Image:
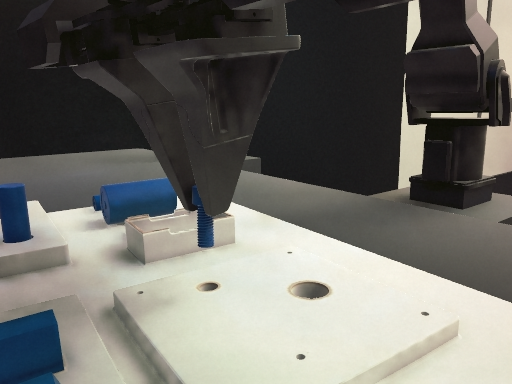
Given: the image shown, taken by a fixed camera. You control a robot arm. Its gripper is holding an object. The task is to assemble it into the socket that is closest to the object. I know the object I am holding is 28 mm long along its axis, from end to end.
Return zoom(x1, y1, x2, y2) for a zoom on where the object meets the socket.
zoom(140, 200, 270, 330)
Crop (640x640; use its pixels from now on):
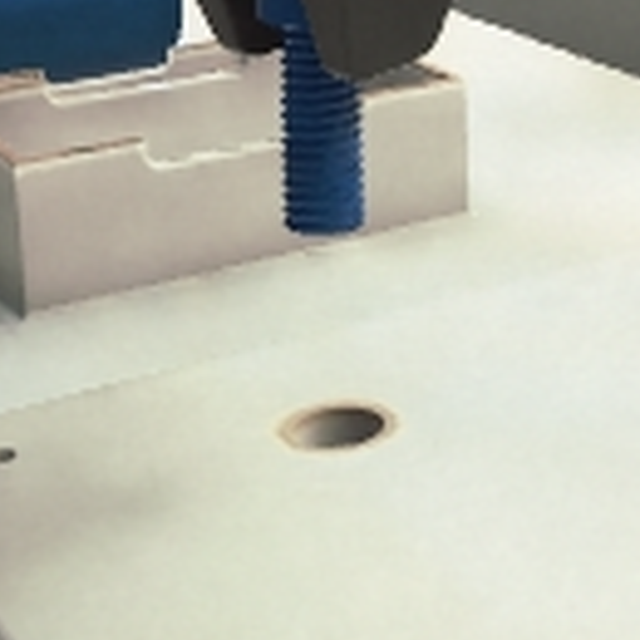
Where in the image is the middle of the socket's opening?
(337, 426)
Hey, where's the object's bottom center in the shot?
(324, 225)
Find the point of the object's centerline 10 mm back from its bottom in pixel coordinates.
(323, 122)
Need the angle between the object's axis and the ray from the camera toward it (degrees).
72.6
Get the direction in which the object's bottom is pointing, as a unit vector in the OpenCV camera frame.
[-0.01, 0.99, 0.17]
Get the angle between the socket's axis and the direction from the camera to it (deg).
65.1
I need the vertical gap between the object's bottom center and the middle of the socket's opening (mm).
23
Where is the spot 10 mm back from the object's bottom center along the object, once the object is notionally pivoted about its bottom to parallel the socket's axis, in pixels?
(320, 123)
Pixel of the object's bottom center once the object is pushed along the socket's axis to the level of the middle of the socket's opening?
(334, 449)
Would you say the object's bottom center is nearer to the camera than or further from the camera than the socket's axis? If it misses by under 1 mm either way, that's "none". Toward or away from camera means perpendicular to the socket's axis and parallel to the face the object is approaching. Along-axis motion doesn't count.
Nearer
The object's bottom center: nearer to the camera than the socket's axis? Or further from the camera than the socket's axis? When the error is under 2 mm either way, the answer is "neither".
Nearer
